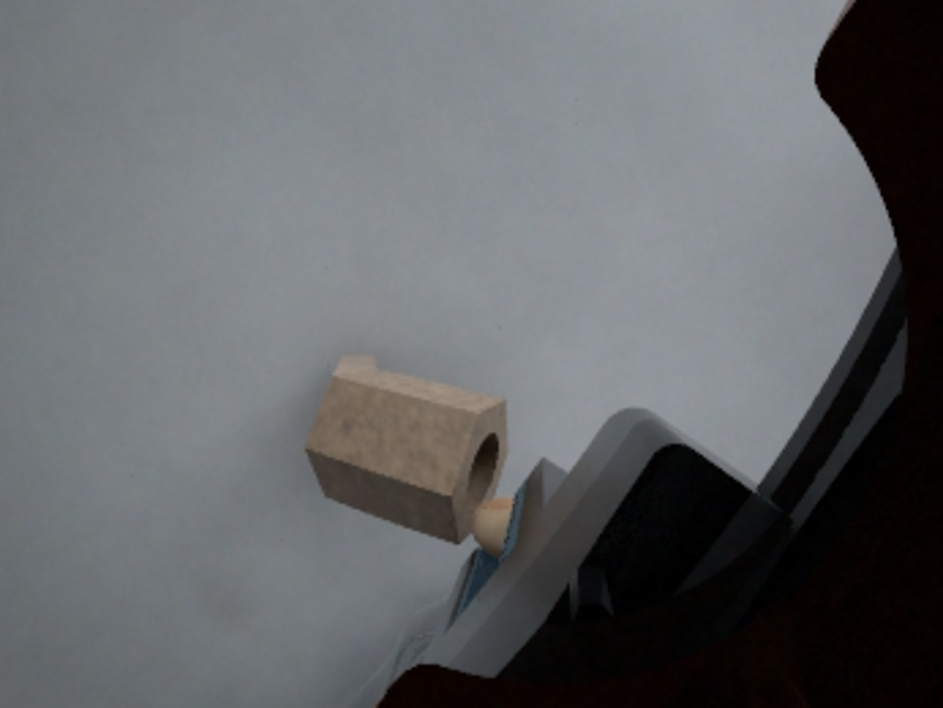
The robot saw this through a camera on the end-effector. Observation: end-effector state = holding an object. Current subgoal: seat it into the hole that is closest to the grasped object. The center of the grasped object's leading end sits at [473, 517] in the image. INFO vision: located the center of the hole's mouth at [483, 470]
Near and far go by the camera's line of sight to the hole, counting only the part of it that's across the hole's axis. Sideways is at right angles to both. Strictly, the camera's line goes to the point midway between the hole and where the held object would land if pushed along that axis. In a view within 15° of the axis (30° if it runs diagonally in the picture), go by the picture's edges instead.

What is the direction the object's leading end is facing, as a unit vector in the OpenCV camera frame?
[-0.93, -0.18, 0.33]
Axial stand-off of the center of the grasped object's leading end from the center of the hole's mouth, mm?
3.0 mm
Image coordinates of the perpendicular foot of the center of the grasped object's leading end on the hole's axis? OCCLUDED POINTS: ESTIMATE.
[496, 474]
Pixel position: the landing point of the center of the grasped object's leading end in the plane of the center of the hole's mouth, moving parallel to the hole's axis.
[459, 513]
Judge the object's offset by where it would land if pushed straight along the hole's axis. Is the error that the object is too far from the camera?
No
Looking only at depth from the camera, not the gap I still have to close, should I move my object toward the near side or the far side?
Toward the far side.
